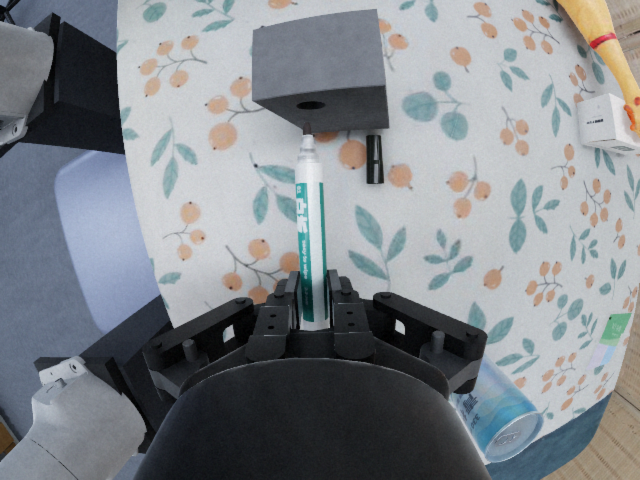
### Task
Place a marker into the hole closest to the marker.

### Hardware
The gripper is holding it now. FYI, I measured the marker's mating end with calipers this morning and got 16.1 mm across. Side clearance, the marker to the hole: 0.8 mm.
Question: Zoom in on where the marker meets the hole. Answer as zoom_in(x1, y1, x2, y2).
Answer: zoom_in(220, 50, 390, 220)
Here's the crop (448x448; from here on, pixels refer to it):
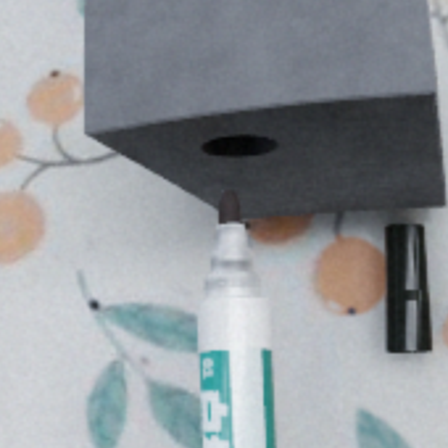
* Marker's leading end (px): (228, 190)
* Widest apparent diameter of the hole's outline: 78 px
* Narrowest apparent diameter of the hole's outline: 22 px
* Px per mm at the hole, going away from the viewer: 1.2
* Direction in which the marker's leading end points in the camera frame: [-0.04, -0.99, -0.13]
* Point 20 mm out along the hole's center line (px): (243, 229)
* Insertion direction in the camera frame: [-0.04, -0.98, -0.17]
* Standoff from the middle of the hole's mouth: 11.2 mm
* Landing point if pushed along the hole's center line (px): (227, 143)

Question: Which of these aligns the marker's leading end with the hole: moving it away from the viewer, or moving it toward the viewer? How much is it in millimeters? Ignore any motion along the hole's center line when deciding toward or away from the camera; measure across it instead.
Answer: Away, 2.8 mm

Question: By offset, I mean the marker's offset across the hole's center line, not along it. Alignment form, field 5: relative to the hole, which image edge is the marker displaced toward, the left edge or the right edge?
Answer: Left edge

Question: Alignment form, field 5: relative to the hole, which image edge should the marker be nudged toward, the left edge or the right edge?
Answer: Right edge
